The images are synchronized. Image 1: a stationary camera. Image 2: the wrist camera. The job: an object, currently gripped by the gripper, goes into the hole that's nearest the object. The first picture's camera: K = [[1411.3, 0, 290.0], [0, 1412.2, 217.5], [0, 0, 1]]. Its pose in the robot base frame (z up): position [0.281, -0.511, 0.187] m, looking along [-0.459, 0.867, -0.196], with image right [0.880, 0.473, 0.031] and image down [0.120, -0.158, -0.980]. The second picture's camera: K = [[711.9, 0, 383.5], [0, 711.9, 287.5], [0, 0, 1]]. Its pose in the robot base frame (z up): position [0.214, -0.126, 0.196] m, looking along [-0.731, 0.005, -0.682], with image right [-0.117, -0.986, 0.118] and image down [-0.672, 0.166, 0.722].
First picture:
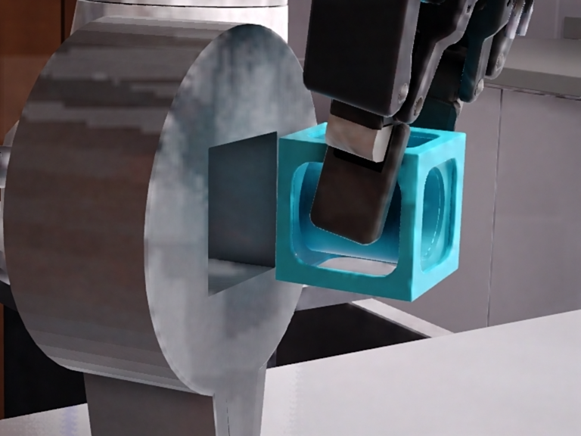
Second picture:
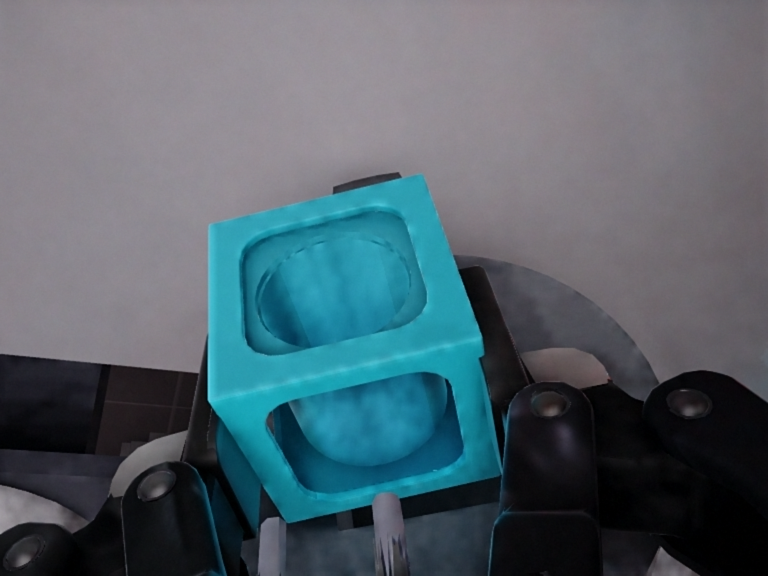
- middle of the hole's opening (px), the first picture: (243, 211)
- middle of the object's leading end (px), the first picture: (305, 197)
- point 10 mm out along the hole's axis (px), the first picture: (271, 214)
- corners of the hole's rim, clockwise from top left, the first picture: (208, 148), (277, 126), (275, 267), (207, 301)
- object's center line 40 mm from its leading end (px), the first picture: (425, 213)
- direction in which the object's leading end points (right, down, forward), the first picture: [-0.91, -0.13, 0.40]
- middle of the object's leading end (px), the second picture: (375, 410)
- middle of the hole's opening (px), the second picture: (420, 424)
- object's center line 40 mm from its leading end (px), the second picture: (333, 290)
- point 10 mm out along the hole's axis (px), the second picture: (415, 402)
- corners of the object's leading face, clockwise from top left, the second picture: (272, 357), (447, 311), (501, 476), (287, 531)
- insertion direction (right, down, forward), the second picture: [0.16, 0.66, 0.73]
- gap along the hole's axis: 17.5 mm
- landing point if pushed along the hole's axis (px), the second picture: (387, 449)
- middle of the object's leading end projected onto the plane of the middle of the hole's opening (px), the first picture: (256, 191)
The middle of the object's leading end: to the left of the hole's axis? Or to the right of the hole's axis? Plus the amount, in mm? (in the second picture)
left, 9.2 mm
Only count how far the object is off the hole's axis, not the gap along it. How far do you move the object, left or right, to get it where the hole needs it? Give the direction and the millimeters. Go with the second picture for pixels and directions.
9.2 mm right
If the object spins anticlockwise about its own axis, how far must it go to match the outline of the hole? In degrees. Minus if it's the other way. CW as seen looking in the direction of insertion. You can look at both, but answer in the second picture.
-1.4
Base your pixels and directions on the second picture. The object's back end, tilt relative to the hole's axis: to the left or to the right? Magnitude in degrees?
left, 1.3 degrees
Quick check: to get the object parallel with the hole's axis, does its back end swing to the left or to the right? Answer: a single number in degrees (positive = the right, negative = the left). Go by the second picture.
+1.3
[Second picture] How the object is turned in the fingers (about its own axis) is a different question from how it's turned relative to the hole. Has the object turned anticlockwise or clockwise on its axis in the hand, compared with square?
anticlockwise
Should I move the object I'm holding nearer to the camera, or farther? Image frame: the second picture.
I should move it farther.
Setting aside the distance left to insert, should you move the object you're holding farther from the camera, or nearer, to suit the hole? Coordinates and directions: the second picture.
Farther
